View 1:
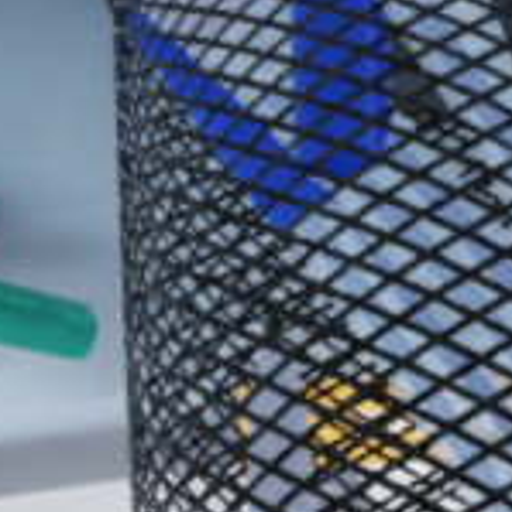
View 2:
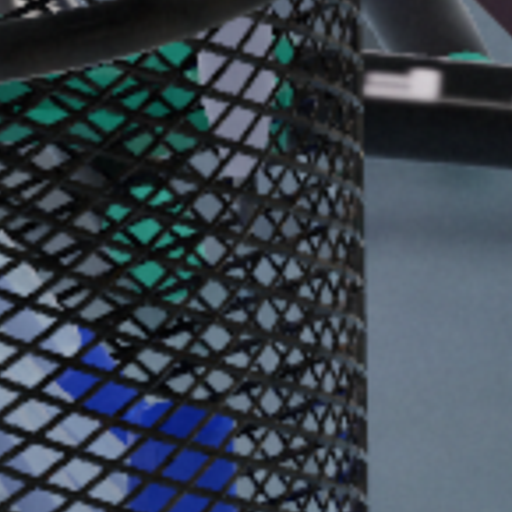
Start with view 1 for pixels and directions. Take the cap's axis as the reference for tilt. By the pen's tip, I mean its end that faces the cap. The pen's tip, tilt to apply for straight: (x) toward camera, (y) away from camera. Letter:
y
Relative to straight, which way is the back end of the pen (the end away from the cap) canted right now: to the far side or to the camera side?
Far side
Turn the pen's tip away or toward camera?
away
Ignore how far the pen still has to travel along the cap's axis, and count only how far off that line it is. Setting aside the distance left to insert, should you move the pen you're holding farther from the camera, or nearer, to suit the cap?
Farther
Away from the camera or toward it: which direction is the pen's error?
Toward the camera.
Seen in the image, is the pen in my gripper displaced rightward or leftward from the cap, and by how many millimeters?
Leftward, 7.6 mm
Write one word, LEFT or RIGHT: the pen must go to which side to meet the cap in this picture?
RIGHT
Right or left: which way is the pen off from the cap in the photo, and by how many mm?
Left, 7.6 mm
